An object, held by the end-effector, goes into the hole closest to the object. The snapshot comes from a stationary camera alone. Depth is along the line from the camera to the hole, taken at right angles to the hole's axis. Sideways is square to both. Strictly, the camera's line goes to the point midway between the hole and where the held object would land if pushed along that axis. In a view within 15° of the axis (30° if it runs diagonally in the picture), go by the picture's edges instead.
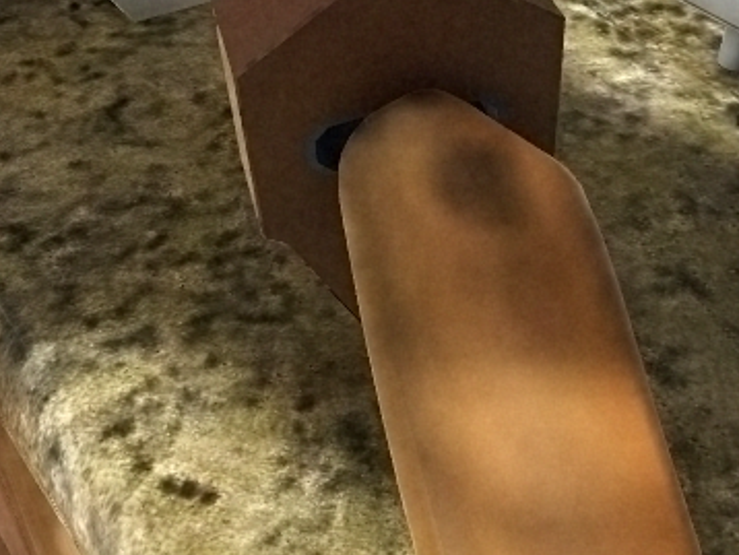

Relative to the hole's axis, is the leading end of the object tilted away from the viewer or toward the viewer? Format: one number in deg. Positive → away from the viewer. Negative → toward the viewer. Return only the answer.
+7
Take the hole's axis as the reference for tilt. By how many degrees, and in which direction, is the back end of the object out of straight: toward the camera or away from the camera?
7°, toward the camera
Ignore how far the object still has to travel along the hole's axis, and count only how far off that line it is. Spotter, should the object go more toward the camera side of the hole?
No
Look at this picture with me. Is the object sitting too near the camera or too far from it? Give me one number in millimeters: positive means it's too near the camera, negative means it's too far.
+3.2 mm
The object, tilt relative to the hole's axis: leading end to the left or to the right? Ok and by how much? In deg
right, 5 deg
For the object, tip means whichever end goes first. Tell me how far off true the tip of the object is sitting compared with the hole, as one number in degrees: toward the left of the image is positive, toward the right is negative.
-5°
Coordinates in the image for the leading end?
[422, 114]
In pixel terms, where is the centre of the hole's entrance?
[407, 135]
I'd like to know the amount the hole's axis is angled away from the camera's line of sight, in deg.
35 deg
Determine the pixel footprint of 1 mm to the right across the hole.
5.9
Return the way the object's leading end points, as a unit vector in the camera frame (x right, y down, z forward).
[-0.13, -0.69, 0.71]
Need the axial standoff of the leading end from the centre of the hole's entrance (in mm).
1.3 mm
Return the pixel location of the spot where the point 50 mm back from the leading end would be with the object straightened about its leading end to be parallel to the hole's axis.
[516, 304]
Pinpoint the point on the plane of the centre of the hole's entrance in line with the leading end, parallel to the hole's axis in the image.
[420, 110]
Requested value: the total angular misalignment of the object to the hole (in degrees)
8 deg
